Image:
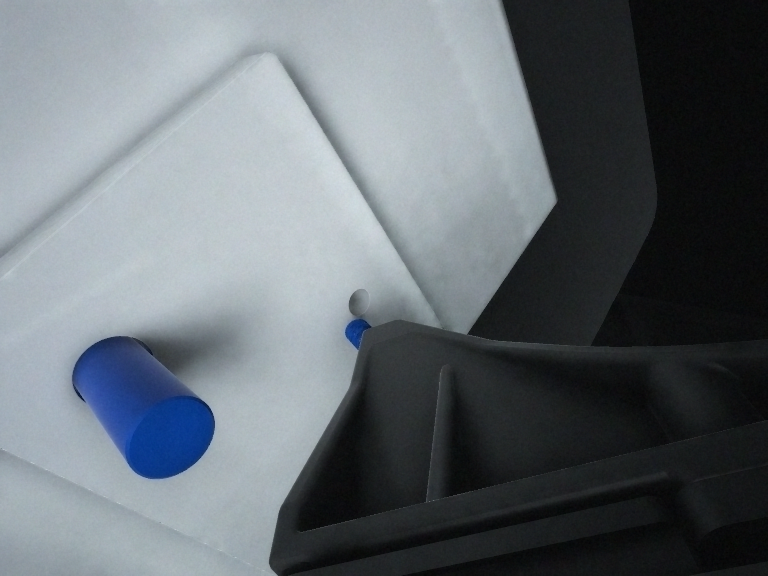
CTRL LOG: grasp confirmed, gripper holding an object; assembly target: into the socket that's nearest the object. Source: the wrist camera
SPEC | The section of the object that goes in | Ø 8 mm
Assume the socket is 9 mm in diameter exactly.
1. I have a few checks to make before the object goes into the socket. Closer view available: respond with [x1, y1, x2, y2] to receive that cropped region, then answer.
[290, 280, 400, 390]
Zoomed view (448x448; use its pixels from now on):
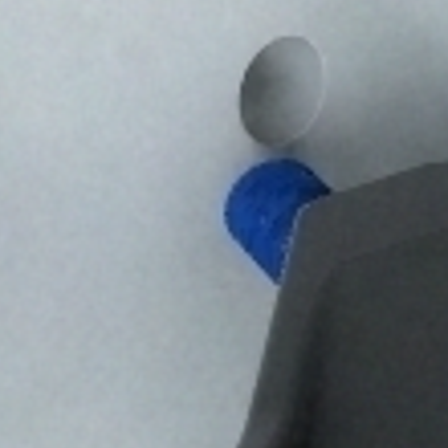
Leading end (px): (270, 201)
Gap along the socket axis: 4.5 mm
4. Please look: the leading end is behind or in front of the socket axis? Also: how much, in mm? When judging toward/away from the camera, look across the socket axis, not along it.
1.2 mm in front
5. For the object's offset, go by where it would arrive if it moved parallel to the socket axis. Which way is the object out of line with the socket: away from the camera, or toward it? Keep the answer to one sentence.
It is out of line toward the camera.
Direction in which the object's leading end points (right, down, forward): [-0.46, -0.36, 0.81]
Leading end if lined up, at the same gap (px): (320, 104)
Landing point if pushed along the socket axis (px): (234, 186)
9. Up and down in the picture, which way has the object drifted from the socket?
Down
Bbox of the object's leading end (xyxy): [223, 155, 316, 247]
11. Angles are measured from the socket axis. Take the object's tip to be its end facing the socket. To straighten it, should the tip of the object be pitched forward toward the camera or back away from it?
The tip should be pitched forward toward the camera.
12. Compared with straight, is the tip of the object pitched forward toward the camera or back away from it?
The tip is pitched back away from the camera.
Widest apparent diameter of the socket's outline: 111 px
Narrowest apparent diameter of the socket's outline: 80 px
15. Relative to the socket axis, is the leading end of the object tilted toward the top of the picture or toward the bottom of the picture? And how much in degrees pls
13° up
